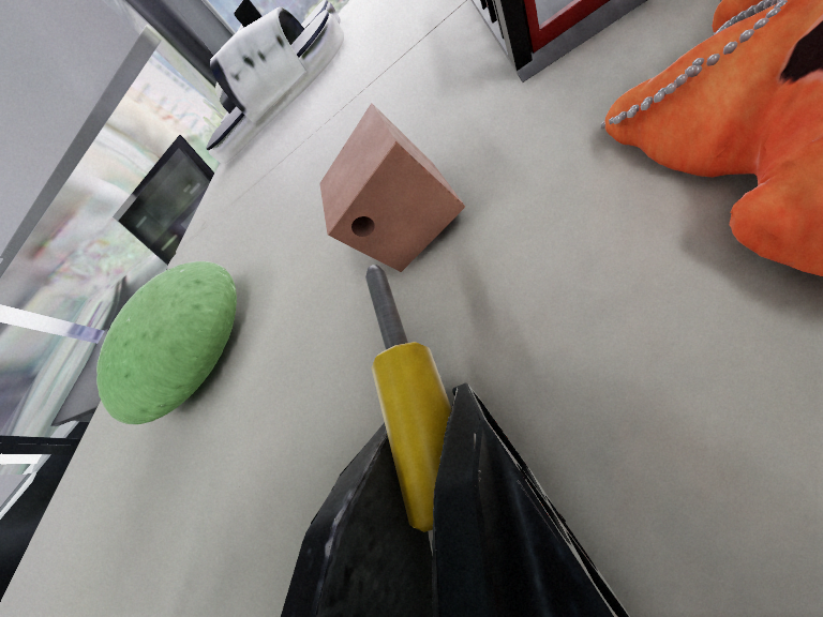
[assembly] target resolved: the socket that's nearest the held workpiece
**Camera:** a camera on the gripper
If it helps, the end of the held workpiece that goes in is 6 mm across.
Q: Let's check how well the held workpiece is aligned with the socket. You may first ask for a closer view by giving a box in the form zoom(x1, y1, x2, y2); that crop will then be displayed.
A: zoom(240, 190, 430, 380)
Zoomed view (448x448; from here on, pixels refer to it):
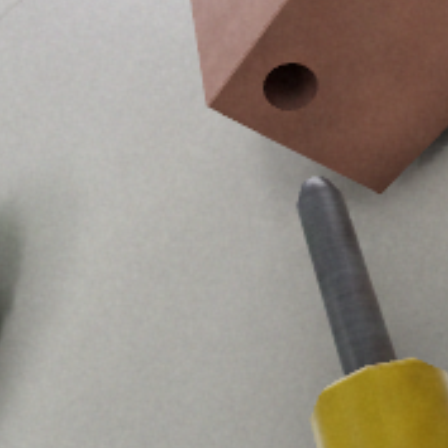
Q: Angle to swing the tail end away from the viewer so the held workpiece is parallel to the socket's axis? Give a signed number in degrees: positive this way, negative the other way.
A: -9
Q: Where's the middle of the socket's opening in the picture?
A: (290, 87)
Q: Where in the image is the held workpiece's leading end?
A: (315, 184)
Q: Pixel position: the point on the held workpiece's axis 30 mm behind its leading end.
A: (381, 404)
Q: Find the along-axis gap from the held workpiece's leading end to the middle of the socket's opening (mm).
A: 21.2 mm
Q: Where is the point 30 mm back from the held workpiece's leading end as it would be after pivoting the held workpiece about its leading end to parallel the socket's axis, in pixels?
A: (373, 387)
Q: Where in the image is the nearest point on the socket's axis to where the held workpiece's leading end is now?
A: (319, 183)
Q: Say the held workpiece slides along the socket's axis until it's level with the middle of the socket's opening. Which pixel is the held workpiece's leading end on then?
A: (287, 89)
